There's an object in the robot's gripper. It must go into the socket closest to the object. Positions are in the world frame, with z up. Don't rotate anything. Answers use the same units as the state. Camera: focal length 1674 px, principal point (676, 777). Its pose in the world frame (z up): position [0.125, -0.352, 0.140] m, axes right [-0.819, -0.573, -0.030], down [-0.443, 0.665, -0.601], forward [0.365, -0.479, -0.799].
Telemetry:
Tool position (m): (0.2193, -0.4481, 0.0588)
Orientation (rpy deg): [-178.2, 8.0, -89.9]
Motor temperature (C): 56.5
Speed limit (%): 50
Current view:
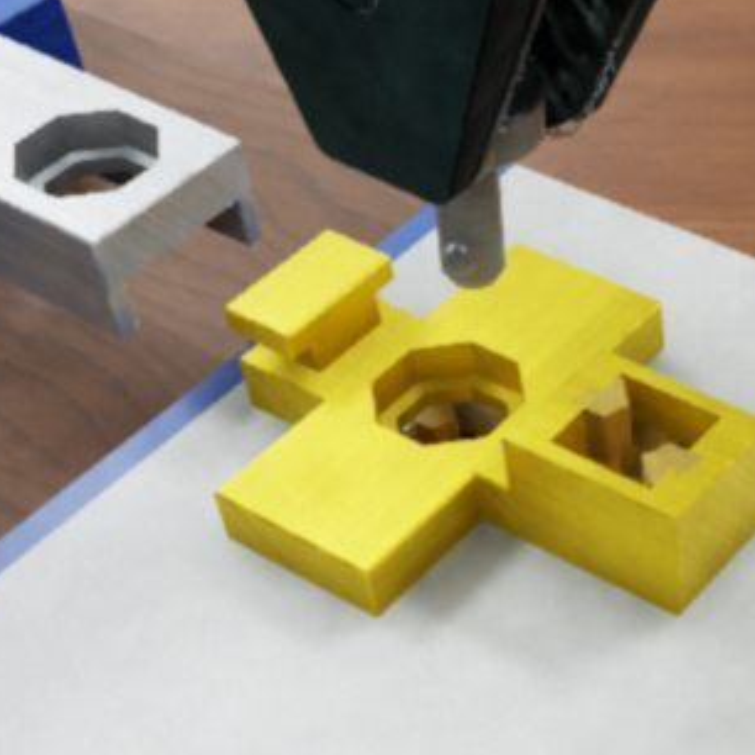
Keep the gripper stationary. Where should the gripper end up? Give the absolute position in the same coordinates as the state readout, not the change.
(0.2193, -0.4481, 0.0588)
